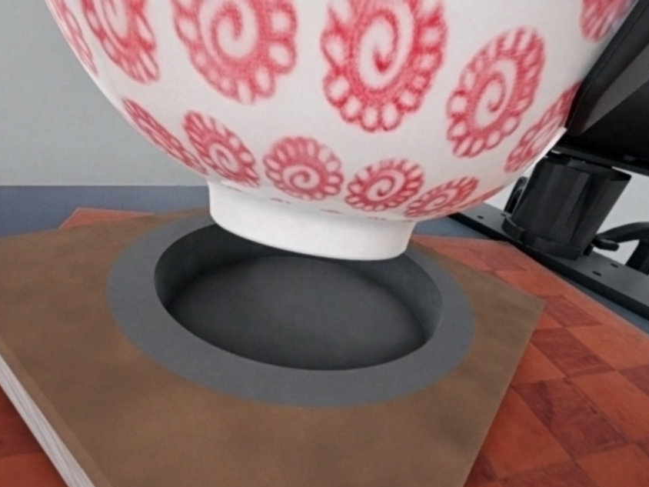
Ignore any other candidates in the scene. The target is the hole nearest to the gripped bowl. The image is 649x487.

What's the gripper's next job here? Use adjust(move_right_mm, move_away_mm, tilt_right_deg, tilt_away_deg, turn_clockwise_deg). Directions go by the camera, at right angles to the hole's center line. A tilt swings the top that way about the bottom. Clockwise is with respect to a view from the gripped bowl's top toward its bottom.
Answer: adjust(1.4, 7.3, -1, -11, 0)
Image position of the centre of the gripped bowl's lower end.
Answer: [313, 230]
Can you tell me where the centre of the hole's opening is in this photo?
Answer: [312, 271]
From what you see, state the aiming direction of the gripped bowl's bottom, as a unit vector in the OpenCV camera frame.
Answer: [-0.21, 0.91, 0.35]
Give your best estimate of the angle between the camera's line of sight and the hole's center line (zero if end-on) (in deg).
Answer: 61.0 deg
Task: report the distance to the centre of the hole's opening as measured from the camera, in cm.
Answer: 10.7 cm
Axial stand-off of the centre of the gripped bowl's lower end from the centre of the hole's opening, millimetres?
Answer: 16.4 mm
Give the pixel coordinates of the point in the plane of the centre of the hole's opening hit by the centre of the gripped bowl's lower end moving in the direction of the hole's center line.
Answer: [305, 282]
